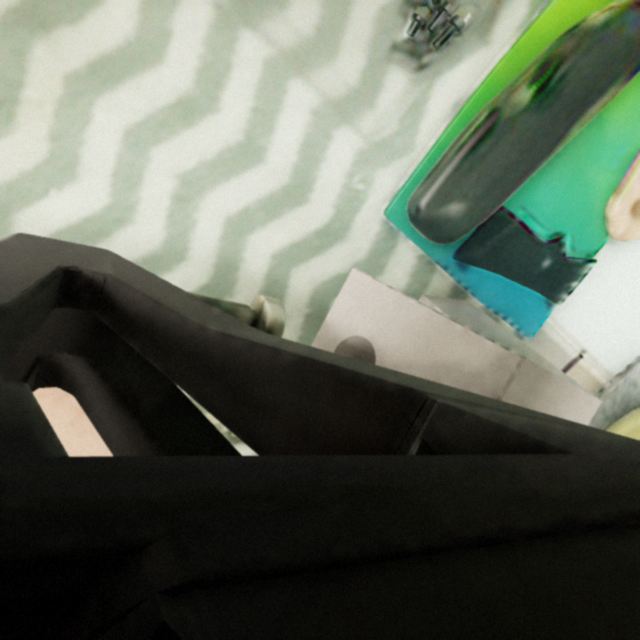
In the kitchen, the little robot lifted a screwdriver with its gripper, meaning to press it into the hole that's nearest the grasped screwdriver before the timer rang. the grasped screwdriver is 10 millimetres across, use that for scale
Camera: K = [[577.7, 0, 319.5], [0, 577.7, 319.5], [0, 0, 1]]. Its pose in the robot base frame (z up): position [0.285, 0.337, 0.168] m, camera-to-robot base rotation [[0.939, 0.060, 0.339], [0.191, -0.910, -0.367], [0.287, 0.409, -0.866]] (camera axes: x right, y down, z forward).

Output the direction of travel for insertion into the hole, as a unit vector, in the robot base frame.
[0.84, -0.38, -0.38]
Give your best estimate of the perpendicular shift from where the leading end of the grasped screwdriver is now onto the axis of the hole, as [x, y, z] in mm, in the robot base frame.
[0.0, -1.3, 1.2]
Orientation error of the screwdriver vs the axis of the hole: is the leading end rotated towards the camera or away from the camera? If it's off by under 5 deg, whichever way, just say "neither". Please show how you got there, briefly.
If it were straight, the screwdriver would be seen about 45° from end-on
It's seen about 64° from end-on
Its back end leans 64 - 45 = 19° away from the camera, so its leading end points towards the camera
So: towards
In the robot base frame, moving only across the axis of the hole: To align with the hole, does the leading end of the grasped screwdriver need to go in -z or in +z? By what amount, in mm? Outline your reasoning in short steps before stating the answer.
Move down in the image ≈ 1.6 mm, along [-0.26, -0.91, 0.33]
Move away from the camera ≈ -0.8 mm, along [-0.47, -0.18, -0.86]
z: 1.6 × 0.33 + -0.8 × -0.86 = 1.2 mm
So: +z, 1.2 mm
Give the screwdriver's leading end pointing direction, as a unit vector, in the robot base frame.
[0.97, -0.19, -0.12]
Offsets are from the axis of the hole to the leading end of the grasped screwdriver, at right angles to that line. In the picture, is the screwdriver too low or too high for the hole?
It's too high in the picture.
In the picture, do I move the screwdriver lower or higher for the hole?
Move it lower in the picture.
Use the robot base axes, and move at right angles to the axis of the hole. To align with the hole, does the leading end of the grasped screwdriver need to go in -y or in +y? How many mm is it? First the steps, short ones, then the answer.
Move down in the image ≈ 1.6 mm, along [-0.26, -0.91, 0.33]
Move away from the camera ≈ -0.8 mm, along [-0.47, -0.18, -0.86]
y: 1.6 × -0.91 + -0.8 × -0.18 = -1.3 mm
So: -y, 1.3 mm
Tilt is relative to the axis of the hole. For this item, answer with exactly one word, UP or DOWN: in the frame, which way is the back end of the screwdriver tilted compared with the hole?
DOWN
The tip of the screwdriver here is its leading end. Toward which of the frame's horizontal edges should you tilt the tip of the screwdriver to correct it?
Toward the bottom edge
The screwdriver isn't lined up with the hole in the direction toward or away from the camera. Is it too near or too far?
Too far
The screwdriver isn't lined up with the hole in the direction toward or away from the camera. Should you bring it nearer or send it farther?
Nearer
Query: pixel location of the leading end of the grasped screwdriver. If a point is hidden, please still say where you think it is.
x=275, y=326
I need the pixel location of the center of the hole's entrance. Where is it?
x=352, y=361
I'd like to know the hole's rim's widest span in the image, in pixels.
54 px
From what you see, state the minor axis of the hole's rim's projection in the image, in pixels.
44 px
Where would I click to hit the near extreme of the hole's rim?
x=374, y=369
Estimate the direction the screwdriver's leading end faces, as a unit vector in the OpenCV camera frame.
[0.84, 0.18, 0.51]
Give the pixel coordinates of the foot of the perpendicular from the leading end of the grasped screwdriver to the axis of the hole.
x=275, y=336
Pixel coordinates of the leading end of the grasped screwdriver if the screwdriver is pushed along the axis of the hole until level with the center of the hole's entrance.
x=352, y=353
